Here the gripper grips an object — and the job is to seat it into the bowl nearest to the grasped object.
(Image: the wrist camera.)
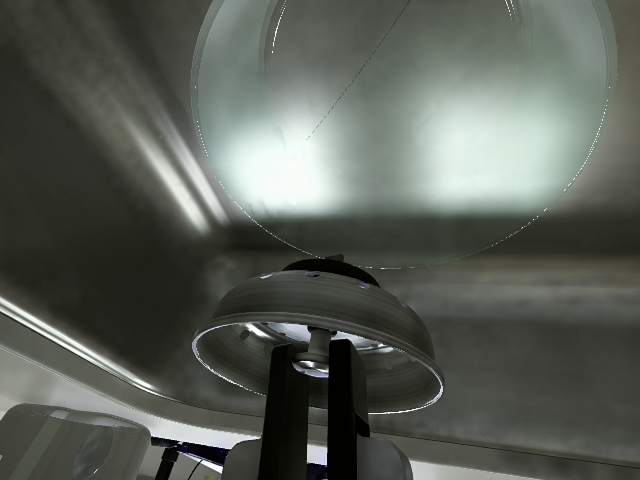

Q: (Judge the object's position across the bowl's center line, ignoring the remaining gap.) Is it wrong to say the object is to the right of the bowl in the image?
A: Yes
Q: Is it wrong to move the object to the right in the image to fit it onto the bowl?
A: No
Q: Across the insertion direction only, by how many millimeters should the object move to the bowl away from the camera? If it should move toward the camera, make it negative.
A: -30.1 mm
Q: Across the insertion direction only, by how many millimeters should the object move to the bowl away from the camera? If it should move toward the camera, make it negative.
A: -30.1 mm
